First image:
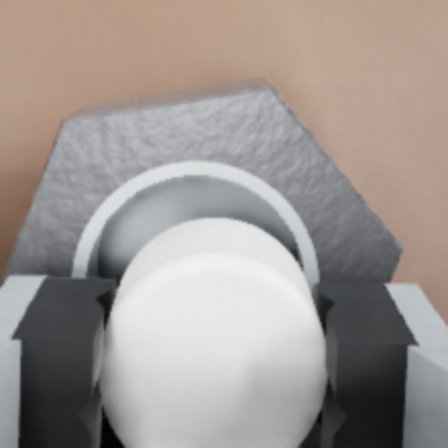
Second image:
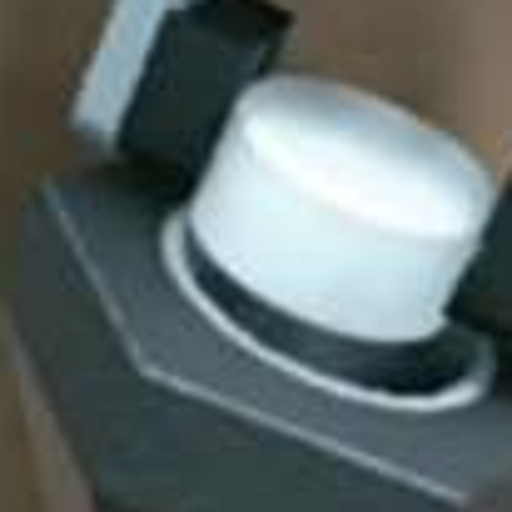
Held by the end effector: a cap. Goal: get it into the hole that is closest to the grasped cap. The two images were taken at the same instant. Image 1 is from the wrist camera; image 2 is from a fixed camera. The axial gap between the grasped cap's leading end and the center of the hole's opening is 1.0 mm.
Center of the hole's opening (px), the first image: x=195, y=285
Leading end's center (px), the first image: x=213, y=315
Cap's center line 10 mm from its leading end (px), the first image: x=213, y=354
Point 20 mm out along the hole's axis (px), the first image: x=187, y=363
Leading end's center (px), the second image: x=321, y=261
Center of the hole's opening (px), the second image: x=332, y=295
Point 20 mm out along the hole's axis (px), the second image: x=410, y=133
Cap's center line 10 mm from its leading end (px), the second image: x=358, y=181
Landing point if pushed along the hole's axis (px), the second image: x=317, y=269
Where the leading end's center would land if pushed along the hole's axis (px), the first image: x=213, y=311
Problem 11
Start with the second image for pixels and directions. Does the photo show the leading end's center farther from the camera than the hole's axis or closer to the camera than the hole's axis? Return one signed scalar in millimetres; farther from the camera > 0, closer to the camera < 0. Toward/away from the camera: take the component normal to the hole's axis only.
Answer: 4.1
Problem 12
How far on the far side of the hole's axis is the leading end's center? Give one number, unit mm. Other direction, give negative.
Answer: 4.1
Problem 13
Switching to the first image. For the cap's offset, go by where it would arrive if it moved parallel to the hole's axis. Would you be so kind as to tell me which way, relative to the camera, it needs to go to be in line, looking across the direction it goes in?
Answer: Toward the camera
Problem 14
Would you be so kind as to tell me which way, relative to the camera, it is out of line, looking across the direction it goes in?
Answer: Away from the camera
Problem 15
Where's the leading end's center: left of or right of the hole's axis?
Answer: Right
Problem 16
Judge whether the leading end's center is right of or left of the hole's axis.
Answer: Right
